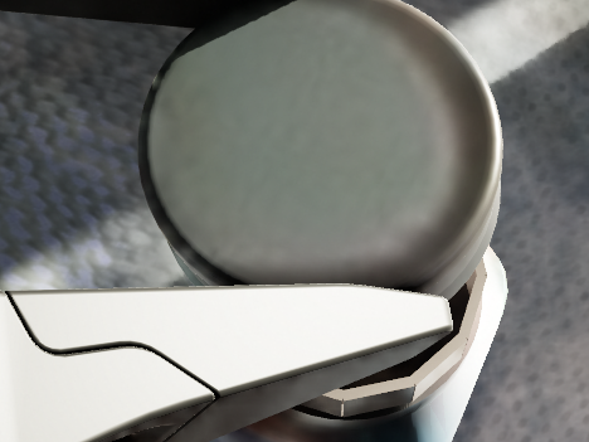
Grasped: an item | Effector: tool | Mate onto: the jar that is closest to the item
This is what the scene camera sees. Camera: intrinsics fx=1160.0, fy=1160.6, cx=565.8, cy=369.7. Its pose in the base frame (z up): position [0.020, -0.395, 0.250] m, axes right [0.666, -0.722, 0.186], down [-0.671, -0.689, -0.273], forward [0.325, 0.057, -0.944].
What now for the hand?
Swing the item's back end 4.8° to the right, pivoting on its leading end. Move the item 2 mm to the right and 8 mm nearer to the camera. Then guide it straight on.
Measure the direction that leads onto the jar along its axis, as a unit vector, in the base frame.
[0.00, 0.00, -1.00]
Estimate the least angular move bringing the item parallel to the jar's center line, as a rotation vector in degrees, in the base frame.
[3, 4, 0]
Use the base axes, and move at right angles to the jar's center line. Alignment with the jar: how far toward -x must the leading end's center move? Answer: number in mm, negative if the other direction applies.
+4
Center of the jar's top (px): (350, 266)
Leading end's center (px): (332, 185)
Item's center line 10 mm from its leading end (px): (324, 149)
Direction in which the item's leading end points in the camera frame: [-0.10, 0.27, 0.96]
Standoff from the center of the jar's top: 8 mm
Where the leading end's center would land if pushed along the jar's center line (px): (332, 211)
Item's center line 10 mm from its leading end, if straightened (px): (331, 149)
